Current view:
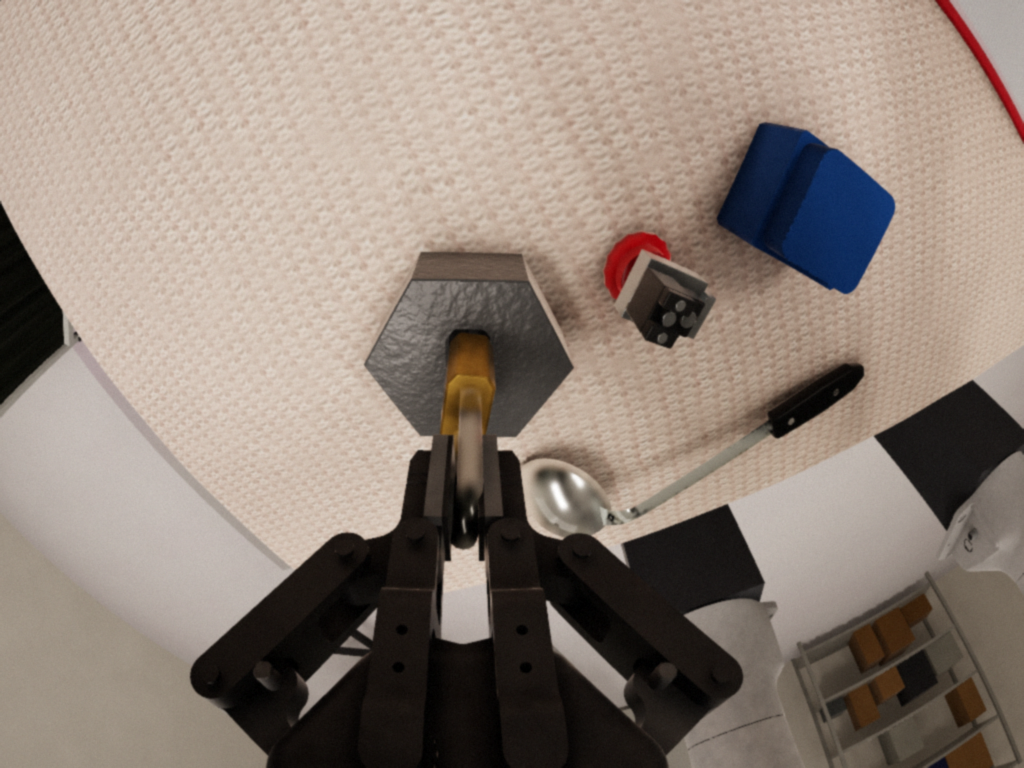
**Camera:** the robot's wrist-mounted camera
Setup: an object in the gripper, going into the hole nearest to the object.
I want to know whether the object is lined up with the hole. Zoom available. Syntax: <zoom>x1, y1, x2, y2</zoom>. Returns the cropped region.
<zoom>310, 230, 670, 590</zoom>
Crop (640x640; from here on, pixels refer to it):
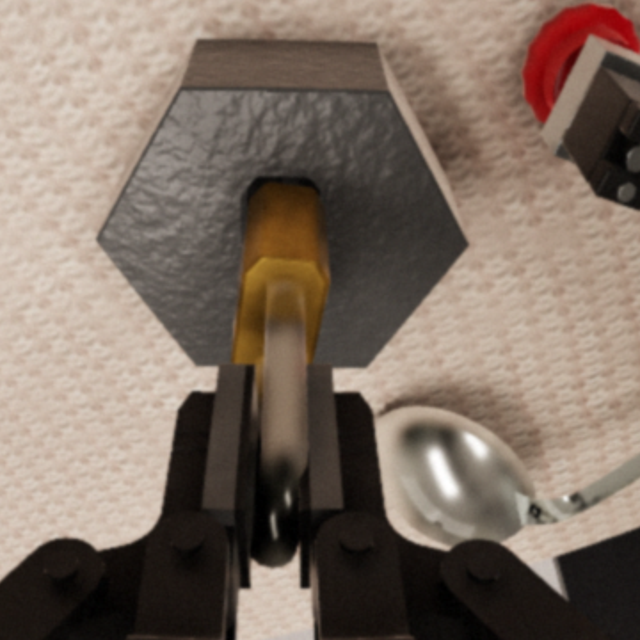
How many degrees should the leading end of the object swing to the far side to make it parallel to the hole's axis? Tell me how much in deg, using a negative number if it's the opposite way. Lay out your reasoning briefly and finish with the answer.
If it were straight, the object would be seen about 32° from end-on
It's seen about 33° from end-on
Its tail end leans 33 - 32 = 1° to the far side, so its leading end points to the near side
Answer: 1
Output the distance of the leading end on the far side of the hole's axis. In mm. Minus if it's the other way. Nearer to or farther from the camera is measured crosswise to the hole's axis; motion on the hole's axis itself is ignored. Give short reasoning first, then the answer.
Leading end at [280, 245], hole at [282, 243]
Gap along the axis ≈ 3.7 mm
Pushed straight in, it lands at [280, 237]
Its miss has a component of 5.3 px to the near side
Scale that way ≈ 3.4 px/mm
Offset = 5.3 / 3.4 = 1.6 mm
Answer: -1.6
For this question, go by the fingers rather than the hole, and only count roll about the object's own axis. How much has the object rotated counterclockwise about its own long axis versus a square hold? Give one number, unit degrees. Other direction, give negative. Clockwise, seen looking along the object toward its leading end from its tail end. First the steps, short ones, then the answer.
Across its leading end, its midline runs from [242, 241] to [317, 250]
Square in the fingers, that would run from [242, 245] to [317, 246]
So it's rolled about 8° clockwise
Answer: -8
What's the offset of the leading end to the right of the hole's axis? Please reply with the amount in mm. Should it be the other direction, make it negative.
-0.5
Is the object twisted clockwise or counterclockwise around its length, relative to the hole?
Clockwise
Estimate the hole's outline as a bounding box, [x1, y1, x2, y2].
[240, 176, 324, 304]
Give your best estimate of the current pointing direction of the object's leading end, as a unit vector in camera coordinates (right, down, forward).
[-0.07, -0.57, 0.82]
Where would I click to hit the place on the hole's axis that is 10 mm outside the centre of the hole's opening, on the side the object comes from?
[281, 265]
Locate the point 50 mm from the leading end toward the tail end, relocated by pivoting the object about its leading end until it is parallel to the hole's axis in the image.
[276, 381]
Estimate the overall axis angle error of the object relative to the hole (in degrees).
1 degree
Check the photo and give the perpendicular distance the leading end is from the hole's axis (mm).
1.6 mm
